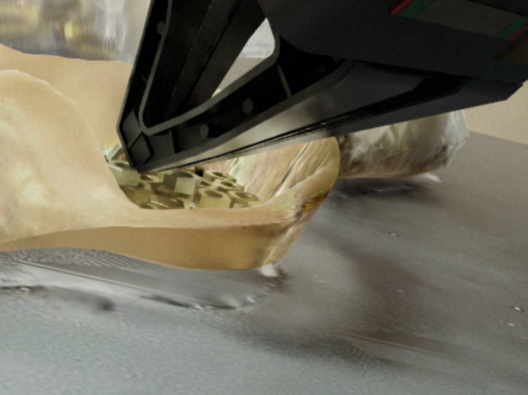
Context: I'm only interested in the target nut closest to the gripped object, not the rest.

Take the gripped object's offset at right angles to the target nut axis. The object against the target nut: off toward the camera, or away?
away
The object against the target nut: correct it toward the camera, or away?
toward the camera
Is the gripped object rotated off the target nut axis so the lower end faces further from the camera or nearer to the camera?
further
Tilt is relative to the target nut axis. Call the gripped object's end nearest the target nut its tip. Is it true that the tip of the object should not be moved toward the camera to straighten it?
No
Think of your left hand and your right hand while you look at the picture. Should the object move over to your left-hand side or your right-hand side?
It should move over to the right-hand side.
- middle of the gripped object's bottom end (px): (159, 167)
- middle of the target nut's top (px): (167, 200)
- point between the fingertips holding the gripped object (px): (146, 141)
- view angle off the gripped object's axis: 73°
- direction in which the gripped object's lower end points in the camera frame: [-0.25, 0.91, 0.33]
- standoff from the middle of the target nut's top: 5 mm
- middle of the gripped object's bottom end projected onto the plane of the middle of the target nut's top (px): (154, 186)
